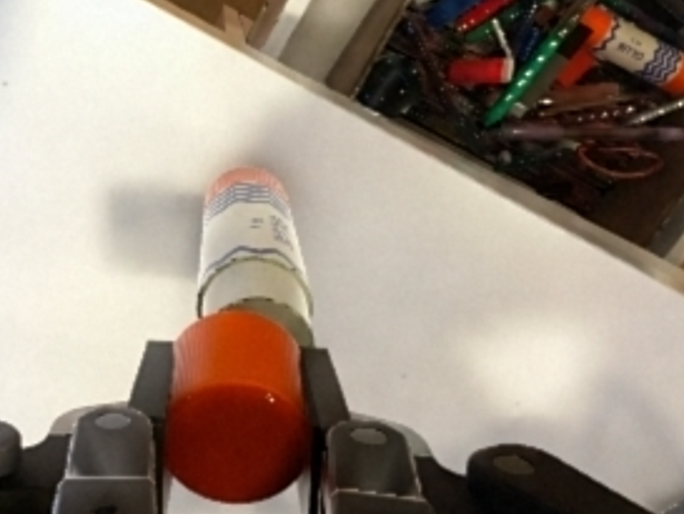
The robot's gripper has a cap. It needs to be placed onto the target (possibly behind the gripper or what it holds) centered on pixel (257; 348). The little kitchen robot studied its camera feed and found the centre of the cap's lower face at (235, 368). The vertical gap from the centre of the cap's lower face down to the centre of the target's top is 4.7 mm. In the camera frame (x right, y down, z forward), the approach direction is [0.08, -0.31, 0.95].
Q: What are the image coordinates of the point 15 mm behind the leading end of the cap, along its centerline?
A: (234, 414)
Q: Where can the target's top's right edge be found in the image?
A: (315, 347)
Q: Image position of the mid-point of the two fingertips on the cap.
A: (233, 386)
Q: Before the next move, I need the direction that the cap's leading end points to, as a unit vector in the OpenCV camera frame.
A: [0.10, -0.39, 0.92]
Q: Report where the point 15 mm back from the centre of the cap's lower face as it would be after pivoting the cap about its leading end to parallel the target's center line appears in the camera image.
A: (235, 408)
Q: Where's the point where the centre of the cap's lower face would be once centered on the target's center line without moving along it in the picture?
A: (258, 360)
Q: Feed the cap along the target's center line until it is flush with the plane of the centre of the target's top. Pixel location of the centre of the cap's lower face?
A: (234, 356)
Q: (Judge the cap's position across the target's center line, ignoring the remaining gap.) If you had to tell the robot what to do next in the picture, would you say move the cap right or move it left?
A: I'd say move it right.
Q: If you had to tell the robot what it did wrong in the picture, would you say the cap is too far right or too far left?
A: I'd say it's too far left.
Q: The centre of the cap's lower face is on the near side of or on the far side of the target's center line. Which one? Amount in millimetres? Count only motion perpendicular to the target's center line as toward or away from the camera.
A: 1.7 mm to the far side
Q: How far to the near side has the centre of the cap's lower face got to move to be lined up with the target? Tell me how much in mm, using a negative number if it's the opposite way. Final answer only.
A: 1.7
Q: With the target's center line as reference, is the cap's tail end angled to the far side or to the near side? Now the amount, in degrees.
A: 5° to the far side
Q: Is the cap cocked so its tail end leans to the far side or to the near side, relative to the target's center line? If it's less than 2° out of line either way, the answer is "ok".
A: Far side
